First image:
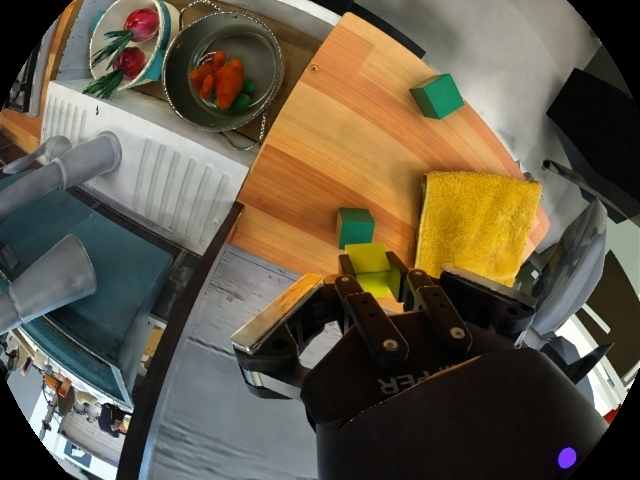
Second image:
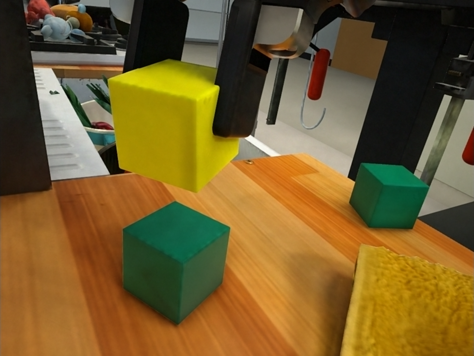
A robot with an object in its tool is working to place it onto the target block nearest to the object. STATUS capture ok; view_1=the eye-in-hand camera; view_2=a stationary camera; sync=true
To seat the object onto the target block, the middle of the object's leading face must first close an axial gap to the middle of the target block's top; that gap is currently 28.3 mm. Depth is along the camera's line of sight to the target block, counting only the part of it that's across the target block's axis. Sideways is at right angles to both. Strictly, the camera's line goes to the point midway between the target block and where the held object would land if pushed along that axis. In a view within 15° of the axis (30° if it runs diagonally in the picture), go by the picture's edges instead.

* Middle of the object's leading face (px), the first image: (363, 257)
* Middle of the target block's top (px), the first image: (356, 236)
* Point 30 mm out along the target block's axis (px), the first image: (363, 256)
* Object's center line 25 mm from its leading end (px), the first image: (369, 281)
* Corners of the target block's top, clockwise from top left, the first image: (342, 220), (376, 222), (370, 251), (338, 250)
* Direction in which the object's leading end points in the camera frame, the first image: [-0.03, -0.63, 0.78]
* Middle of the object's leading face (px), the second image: (181, 161)
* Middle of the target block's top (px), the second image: (178, 227)
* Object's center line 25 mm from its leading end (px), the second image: (179, 89)
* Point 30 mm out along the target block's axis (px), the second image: (183, 154)
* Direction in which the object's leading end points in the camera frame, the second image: [-0.06, 0.85, 0.53]
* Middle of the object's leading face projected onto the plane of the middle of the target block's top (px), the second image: (176, 230)
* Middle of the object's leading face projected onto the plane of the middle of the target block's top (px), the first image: (357, 238)

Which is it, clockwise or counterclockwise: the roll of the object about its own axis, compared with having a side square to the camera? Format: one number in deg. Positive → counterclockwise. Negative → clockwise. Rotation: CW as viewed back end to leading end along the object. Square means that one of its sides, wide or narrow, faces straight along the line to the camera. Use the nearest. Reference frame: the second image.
-33

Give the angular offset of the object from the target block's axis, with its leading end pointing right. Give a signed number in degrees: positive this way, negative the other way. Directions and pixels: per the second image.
5

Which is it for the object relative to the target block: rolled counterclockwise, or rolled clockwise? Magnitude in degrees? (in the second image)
Counterclockwise, 8°

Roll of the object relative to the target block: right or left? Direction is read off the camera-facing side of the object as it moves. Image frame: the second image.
Right

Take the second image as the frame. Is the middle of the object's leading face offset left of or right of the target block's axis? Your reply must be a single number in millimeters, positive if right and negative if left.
-0.5

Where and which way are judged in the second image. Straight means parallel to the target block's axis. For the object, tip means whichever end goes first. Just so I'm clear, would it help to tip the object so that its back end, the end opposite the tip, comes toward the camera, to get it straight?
No

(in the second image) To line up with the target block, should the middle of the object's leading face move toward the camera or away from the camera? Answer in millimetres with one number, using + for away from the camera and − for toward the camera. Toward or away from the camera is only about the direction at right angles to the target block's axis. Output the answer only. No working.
1.8

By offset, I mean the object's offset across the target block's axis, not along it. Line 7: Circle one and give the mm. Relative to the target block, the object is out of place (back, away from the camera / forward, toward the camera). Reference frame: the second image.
Forward, toward the camera, 1.8 mm

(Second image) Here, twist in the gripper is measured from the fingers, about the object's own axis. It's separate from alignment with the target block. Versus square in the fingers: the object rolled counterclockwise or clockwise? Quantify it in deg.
Counterclockwise, 2°
